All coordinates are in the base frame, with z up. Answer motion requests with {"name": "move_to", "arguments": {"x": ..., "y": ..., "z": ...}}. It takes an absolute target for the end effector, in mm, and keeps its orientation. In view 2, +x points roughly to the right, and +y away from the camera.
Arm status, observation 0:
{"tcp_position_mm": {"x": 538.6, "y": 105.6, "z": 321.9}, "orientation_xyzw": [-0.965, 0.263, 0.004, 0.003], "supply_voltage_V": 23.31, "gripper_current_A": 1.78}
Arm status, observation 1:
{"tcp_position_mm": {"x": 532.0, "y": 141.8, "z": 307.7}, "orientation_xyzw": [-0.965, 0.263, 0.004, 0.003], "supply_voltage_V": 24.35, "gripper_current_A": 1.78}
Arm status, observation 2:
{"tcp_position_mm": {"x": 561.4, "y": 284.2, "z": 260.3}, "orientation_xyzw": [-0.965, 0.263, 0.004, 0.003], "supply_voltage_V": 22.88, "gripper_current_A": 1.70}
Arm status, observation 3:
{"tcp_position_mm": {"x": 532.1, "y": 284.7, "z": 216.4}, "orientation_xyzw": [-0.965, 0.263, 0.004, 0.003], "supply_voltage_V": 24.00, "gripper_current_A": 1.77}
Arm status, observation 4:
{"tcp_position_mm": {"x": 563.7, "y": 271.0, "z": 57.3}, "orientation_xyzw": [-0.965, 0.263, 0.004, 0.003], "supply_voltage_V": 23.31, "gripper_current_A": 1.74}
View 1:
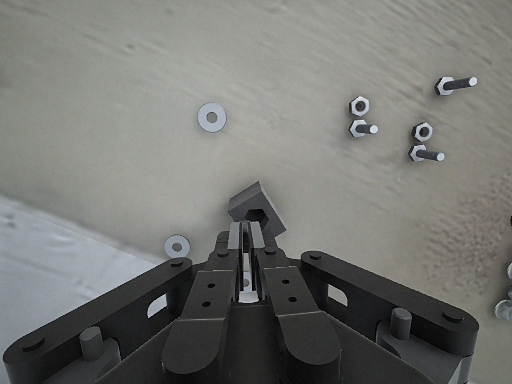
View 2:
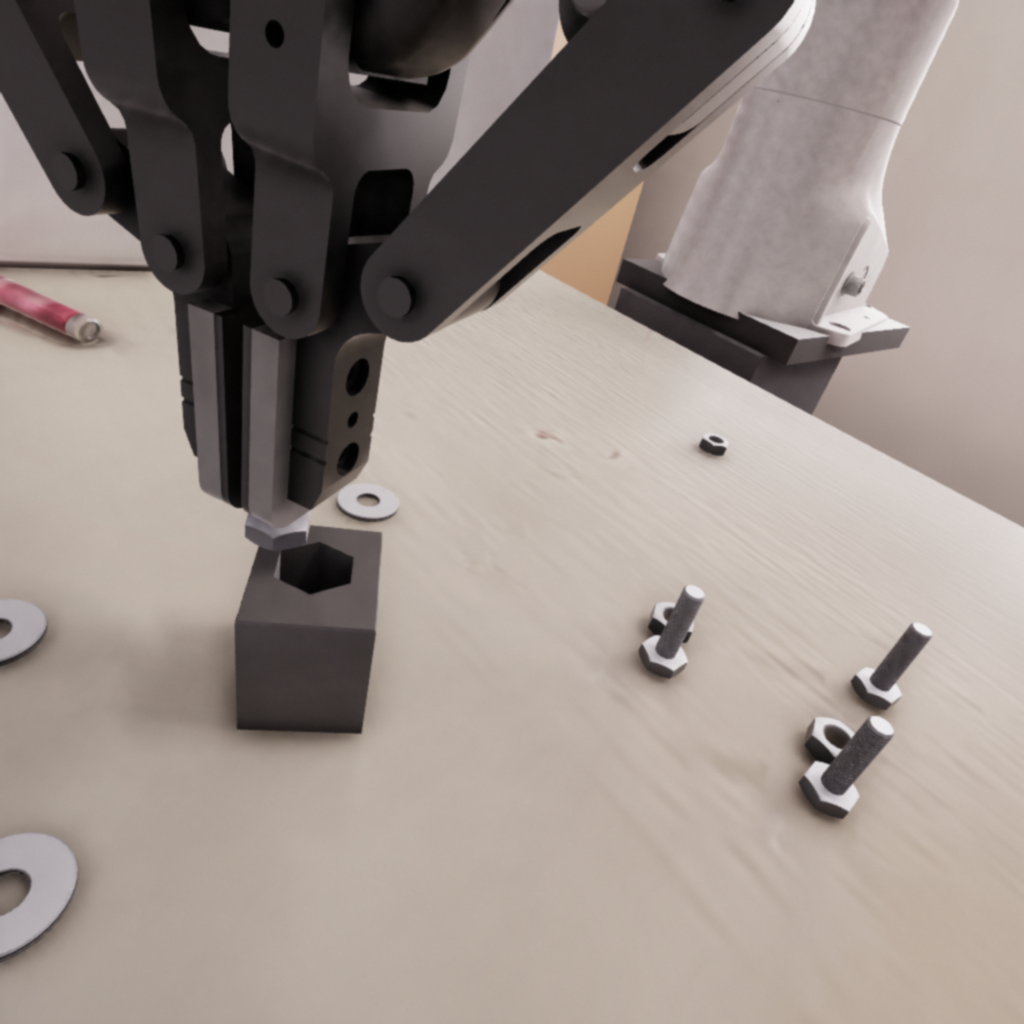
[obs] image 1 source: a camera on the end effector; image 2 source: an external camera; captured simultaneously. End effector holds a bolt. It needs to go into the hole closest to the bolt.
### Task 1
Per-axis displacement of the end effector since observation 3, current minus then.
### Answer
{"x": 31.6, "y": -13.7, "z": -159.1}
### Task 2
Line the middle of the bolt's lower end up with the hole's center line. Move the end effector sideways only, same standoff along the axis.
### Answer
{"name": "move_to", "arguments": {"x": 571.4, "y": 269.9, "z": 57.3}}
